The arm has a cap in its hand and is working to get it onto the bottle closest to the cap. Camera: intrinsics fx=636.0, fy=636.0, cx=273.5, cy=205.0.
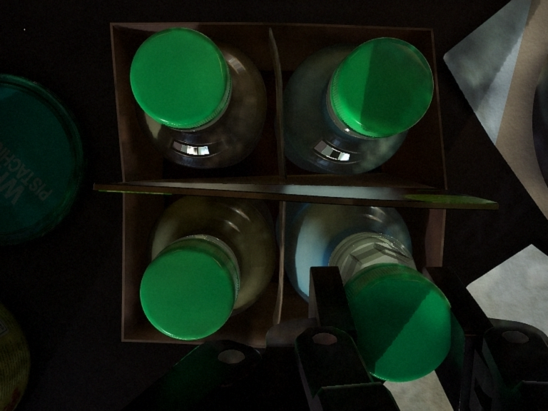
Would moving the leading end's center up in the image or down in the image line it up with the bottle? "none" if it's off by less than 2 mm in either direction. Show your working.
Leading end at (385, 311), bottle at (385, 288)
Gap along the axis ≈ 9.2 mm
Pushed straight on, it lands at (378, 303)
Its miss has a component of 15.4 px down in the image
Scale that way ≈ 3.69 px/mm
Offset = 15.4 / 3.69 = 4.2 mm
Final answer: up
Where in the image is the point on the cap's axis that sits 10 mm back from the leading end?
(393, 320)
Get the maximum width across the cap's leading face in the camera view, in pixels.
99
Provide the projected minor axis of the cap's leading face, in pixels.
96
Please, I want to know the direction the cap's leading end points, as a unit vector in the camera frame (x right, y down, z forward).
[-0.02, -0.05, 1.00]
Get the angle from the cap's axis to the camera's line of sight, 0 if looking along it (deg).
16
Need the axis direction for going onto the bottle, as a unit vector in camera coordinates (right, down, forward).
[-0.03, -0.06, 1.00]
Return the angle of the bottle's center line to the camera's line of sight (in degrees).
16
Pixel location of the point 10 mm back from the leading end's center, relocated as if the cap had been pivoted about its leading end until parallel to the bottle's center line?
(393, 320)
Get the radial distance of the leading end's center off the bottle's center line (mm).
4.6
